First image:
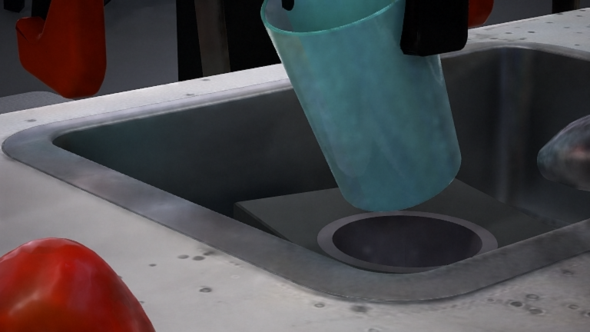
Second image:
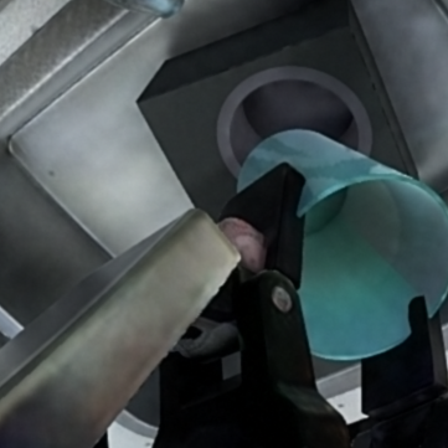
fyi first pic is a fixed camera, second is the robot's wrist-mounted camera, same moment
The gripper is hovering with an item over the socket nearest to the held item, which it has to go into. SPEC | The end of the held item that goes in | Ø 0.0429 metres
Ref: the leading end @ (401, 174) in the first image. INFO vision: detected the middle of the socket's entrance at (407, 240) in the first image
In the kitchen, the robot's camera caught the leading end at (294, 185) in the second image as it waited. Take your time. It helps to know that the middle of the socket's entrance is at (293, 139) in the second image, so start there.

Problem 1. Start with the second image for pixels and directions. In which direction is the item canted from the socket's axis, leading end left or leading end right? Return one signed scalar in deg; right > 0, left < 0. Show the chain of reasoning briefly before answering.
Leading end at (294, 185)
50 mm back along its center line: (347, 246)
If it were straight, that would be at (280, 290)
The difference has a component of 59.8 px right
At about 3.94 px/mm, that's 59.8 / 3.94 = 15.2 mm
Its rear end leans asin(15.2 / 50) = 18° that way, so its leading end points left
Answer: -18
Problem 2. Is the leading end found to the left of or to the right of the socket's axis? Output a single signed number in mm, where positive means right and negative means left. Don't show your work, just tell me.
+2.2
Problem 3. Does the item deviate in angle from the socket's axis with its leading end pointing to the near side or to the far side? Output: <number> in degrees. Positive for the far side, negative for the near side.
+17
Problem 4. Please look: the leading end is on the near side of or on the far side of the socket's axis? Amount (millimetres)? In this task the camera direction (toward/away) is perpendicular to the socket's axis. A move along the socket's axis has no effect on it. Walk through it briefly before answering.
The second image: leading end at (294, 185), socket at (293, 139)
The first image: leading end at (401, 174), socket at (407, 240)
Let g be the gap along the axis, d the offset away from the second image's camera, and s the offset to the right in the second image
s ≈ 2.2 mm
In the second image it looks 15.1 mm out along the axis: 0.5 g + 0.87 d - 0.01 s = 15.1
In the first image it looks 20.0 mm out along the axis: 0.94 g + 0.34 d - 0.01 s = 20.0
Solving: g = 19.0 mm, d = 6.5 mm
Answer: far side, 6.5 mm
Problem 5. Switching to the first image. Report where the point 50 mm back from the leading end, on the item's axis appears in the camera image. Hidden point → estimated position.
(353, 36)
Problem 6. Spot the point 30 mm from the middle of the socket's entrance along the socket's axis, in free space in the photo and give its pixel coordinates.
(410, 145)
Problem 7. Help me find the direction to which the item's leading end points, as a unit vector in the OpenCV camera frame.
[0.31, 0.79, 0.52]
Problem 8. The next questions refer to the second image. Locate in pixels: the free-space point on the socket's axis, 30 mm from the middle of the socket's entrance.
(286, 187)
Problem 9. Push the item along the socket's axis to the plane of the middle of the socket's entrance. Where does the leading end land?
(297, 156)
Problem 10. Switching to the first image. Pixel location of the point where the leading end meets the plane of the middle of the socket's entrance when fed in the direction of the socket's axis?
(399, 232)
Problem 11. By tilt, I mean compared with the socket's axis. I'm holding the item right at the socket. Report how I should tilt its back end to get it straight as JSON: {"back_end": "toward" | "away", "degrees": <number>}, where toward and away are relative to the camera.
{"back_end": "away", "degrees": 18}
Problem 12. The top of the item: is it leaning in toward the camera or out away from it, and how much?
In toward the camera, 18 degrees
